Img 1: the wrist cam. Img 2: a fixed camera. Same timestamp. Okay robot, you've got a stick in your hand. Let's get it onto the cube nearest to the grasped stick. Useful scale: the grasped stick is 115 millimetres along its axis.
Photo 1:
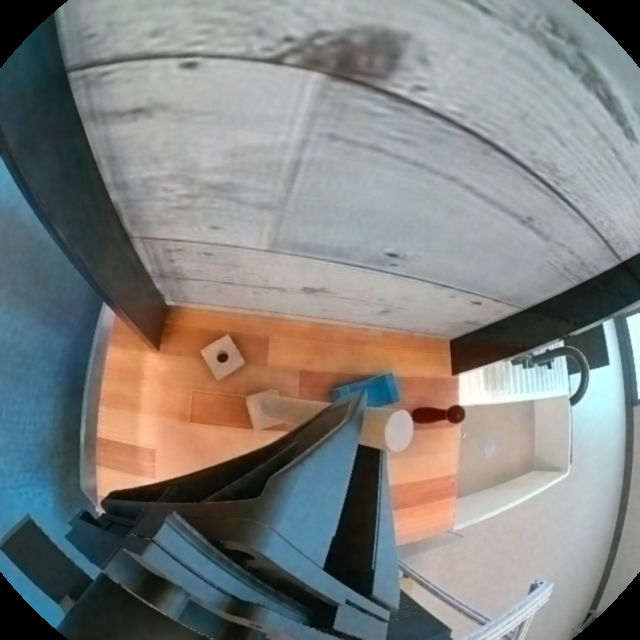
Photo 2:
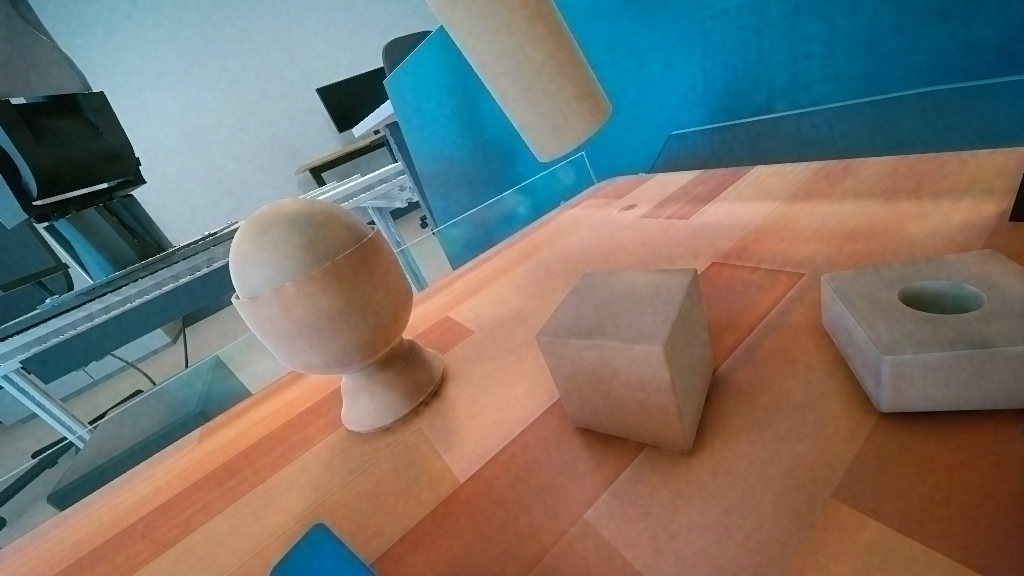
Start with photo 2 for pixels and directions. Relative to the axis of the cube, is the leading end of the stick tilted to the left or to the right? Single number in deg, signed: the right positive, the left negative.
15

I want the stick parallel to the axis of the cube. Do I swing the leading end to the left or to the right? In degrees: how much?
left, 15 deg

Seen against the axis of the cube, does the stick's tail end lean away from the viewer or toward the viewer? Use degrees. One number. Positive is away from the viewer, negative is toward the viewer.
-9

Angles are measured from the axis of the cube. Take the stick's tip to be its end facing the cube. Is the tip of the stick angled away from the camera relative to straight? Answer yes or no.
yes

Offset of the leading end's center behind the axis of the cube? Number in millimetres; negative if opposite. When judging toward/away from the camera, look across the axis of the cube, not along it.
-2.0

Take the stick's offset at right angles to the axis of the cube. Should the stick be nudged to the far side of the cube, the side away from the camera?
Yes
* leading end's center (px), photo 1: (271, 406)
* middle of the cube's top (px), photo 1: (265, 409)
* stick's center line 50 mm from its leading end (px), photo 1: (307, 413)
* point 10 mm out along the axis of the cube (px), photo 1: (266, 409)
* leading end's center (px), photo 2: (574, 134)
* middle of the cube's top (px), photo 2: (614, 301)
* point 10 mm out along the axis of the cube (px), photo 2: (603, 263)
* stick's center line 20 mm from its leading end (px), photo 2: (507, 27)
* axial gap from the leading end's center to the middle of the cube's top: 37.5 mm
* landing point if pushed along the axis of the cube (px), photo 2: (623, 304)
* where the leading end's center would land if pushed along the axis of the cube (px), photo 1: (266, 406)

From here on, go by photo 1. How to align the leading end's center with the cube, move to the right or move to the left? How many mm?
left, 0.3 mm

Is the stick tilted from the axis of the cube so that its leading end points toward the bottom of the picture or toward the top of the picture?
up

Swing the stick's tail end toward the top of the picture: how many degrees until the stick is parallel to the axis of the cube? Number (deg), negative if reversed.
4
